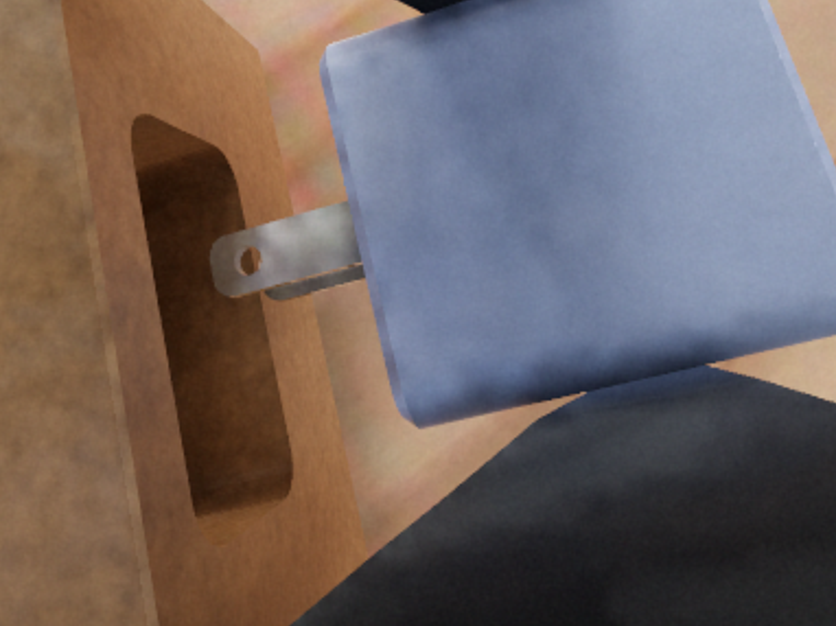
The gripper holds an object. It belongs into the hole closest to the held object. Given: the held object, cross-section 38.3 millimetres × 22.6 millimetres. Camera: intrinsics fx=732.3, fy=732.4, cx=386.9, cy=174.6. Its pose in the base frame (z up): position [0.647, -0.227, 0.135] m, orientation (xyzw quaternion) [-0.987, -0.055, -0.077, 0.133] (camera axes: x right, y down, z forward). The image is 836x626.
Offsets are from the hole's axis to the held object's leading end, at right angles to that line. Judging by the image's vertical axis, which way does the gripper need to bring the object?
Down

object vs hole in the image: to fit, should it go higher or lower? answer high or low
low

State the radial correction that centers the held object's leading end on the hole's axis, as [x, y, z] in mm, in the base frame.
[-0.3, -4.3, 4.2]

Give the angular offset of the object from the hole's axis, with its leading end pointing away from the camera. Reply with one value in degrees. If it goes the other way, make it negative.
1

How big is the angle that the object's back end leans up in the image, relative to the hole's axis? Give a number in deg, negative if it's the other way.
0

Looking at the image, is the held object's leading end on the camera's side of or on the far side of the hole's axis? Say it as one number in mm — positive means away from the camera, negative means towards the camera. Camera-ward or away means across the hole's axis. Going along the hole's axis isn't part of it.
5.0

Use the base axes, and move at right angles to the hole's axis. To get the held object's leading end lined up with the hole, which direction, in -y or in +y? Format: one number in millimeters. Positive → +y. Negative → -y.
-4.3

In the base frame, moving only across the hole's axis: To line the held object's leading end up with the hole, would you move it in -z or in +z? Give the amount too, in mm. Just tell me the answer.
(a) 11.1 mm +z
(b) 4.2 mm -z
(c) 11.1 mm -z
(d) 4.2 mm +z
d

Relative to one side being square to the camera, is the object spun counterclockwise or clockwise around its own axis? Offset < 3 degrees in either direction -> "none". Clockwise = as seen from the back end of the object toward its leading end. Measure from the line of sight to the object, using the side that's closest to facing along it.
Clockwise

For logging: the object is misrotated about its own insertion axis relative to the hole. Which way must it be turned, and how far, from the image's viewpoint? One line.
counterclockwise 2 degrees

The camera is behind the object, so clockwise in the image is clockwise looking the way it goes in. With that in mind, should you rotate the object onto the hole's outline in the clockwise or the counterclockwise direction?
Rotate it in the counterclockwise direction.

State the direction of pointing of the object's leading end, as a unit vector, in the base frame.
[-0.87, -0.30, -0.38]

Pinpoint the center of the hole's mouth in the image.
[220, 314]

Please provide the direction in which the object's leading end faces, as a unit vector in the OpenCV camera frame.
[-0.95, 0.27, 0.16]

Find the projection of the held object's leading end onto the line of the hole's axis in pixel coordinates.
[230, 311]

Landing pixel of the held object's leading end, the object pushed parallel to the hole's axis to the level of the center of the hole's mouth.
[230, 277]
